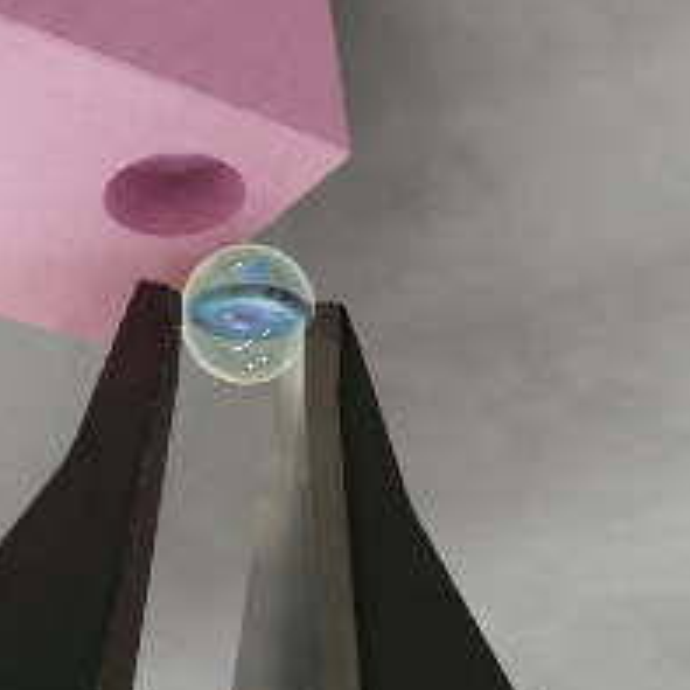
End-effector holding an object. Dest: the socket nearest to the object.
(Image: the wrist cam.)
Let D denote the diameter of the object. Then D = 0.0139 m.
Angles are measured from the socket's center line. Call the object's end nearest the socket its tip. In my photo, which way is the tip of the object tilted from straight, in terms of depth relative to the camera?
Toward the camera

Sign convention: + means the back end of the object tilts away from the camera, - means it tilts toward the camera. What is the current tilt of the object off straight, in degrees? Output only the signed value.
+4

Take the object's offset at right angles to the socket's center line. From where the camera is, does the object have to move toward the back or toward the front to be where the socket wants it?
front

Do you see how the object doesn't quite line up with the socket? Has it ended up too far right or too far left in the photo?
It's ended up too far right.

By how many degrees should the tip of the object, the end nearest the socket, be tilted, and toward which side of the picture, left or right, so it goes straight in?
6° to the left

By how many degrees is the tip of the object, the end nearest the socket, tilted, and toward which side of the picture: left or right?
6° to the right
